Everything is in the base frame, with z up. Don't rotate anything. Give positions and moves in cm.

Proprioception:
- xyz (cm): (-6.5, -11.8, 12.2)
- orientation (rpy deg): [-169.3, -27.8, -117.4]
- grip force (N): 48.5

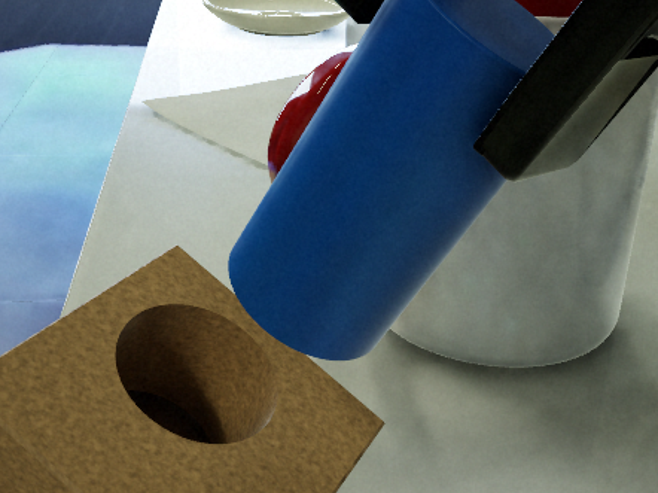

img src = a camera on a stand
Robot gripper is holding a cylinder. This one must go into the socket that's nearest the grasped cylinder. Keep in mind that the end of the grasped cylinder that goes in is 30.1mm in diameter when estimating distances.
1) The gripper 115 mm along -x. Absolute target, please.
(-18.0, -11.8, 12.2)
